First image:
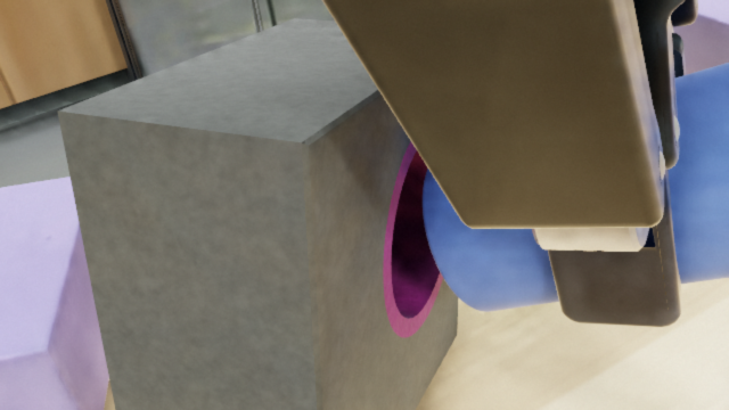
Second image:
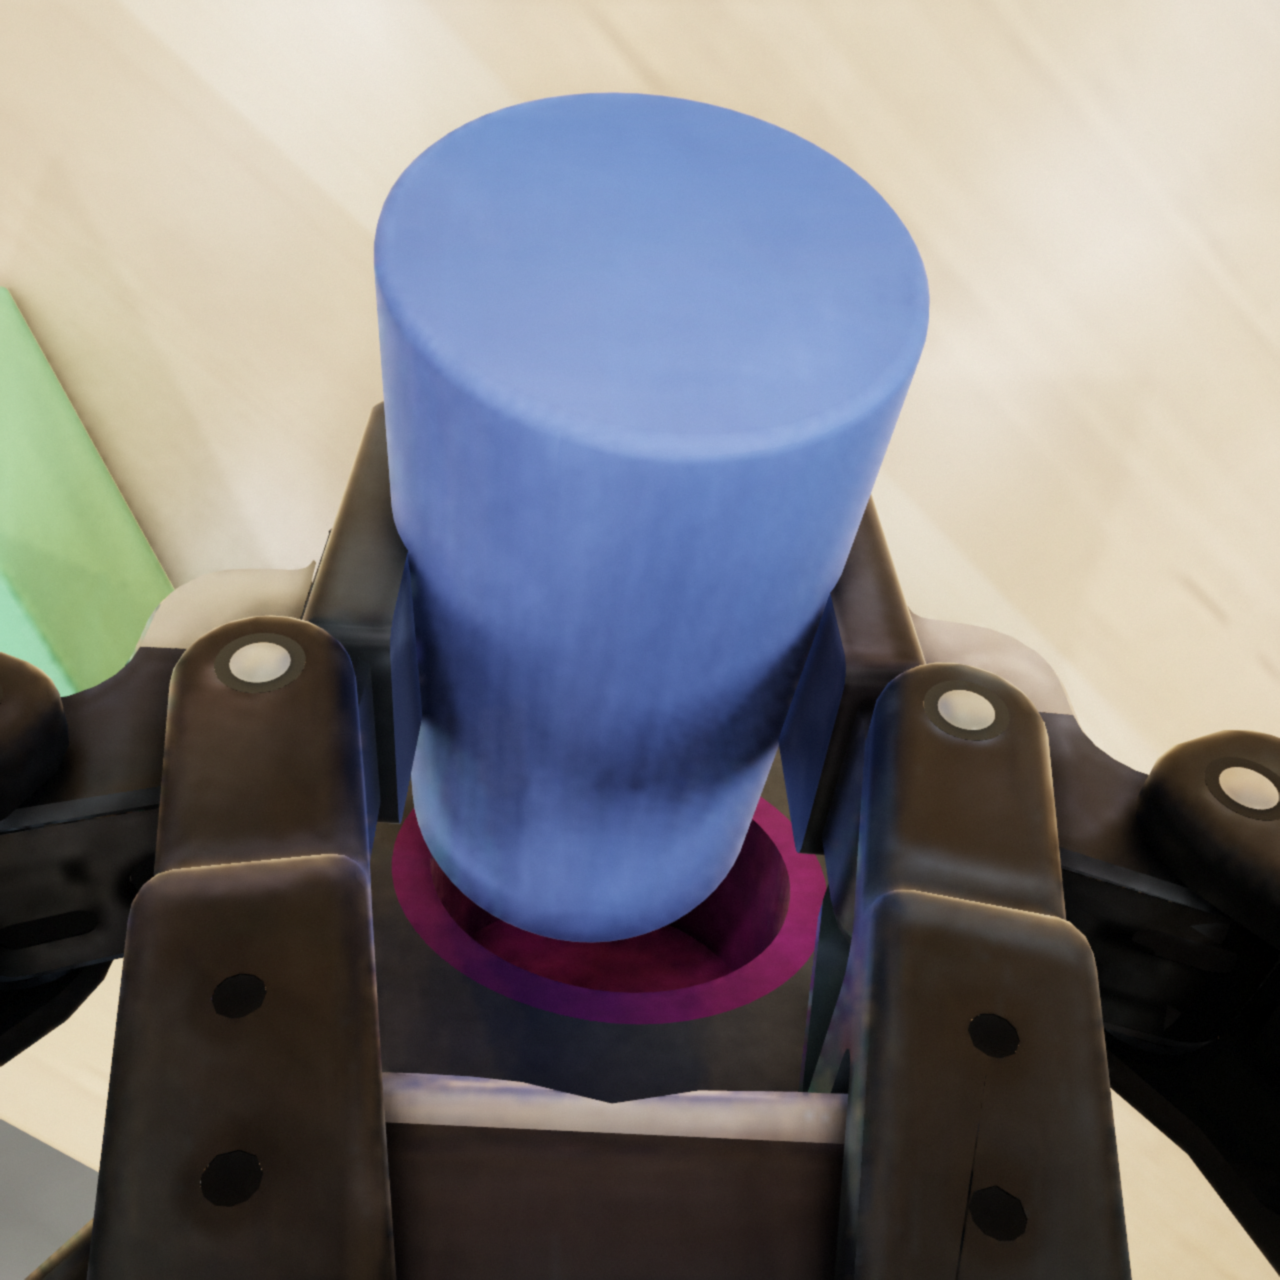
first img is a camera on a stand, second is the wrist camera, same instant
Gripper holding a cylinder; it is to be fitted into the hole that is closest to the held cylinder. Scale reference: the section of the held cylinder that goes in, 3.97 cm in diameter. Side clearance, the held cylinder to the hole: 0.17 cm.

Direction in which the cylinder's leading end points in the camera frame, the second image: [-0.10, 0.59, 0.80]
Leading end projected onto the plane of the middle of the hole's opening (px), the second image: (576, 849)
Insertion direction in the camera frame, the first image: [-0.92, -0.15, 0.37]

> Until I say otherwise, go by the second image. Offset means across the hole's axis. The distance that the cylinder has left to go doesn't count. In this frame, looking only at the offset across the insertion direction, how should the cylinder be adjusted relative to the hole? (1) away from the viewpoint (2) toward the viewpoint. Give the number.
2
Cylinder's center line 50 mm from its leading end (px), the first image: (691, 174)
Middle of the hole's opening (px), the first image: (425, 226)
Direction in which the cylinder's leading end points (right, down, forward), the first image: [-0.77, 0.22, 0.60]
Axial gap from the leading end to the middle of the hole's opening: 9.3 mm
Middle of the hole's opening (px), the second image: (612, 863)
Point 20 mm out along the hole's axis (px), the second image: (629, 719)
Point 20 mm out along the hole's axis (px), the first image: (511, 240)
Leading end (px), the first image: (469, 228)

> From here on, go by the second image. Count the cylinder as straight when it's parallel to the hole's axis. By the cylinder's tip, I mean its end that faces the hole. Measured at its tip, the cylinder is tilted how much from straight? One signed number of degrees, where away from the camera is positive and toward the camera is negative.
+27°
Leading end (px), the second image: (583, 785)
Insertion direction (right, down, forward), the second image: [-0.11, 0.88, 0.45]
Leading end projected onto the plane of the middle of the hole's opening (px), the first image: (431, 221)

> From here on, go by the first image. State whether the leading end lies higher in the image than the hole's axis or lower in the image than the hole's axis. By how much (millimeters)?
Higher, 1.3 mm

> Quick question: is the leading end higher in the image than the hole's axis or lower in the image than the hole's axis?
Higher
